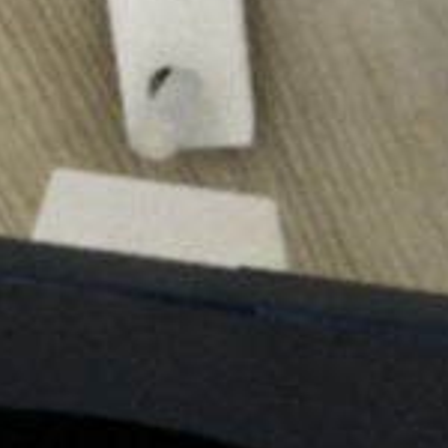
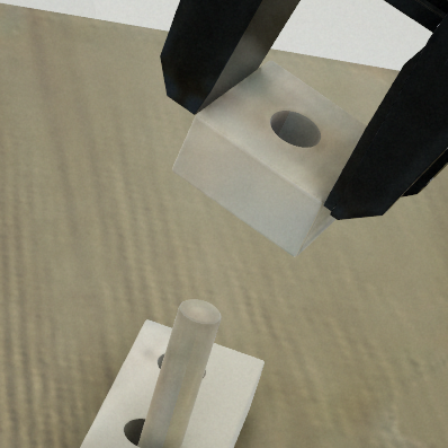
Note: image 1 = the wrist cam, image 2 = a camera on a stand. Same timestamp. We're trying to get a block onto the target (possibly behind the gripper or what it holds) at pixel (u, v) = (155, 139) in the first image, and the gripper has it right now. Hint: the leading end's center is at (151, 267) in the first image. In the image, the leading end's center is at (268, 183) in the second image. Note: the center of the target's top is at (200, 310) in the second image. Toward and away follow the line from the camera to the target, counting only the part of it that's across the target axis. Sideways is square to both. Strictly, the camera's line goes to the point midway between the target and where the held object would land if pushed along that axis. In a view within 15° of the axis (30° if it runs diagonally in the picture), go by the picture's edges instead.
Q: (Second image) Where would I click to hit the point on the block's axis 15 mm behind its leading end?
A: (295, 128)
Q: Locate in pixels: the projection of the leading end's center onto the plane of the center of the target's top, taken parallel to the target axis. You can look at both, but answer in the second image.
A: (221, 332)
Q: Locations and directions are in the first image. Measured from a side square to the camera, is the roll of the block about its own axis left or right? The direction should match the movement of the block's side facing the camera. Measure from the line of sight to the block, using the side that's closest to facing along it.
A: Right
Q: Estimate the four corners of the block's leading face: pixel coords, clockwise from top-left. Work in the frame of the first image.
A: (51, 164), (279, 195), (240, 358), (39, 330)
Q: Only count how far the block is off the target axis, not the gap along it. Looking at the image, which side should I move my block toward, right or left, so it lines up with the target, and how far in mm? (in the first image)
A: Left, 8.0 mm
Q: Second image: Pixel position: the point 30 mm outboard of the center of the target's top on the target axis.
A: (238, 188)
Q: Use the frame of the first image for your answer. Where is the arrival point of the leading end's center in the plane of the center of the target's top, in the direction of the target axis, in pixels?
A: (189, 166)
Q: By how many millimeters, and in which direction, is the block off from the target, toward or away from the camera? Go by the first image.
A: 2.0 mm away from the camera
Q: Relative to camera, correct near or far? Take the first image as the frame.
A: Near
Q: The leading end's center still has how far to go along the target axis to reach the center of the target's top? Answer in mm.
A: 36.1 mm
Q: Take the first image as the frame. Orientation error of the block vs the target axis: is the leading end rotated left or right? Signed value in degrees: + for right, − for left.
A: -11
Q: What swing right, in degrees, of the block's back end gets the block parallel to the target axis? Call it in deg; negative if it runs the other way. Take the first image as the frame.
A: -11
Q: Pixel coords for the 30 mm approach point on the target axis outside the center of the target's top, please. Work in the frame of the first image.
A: (115, 211)
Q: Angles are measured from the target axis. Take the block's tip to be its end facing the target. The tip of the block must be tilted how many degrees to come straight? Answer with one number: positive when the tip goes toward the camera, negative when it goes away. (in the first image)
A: -4°
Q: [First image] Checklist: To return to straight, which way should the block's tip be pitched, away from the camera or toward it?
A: The tip should be pitched 4° away from the camera.
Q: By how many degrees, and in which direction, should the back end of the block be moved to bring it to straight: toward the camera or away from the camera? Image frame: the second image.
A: 10°, away from the camera
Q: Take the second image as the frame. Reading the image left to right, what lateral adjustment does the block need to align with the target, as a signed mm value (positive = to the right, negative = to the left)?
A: -5.5 mm
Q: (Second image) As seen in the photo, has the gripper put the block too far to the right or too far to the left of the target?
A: It has put it too far to the right.
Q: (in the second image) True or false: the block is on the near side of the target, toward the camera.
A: True
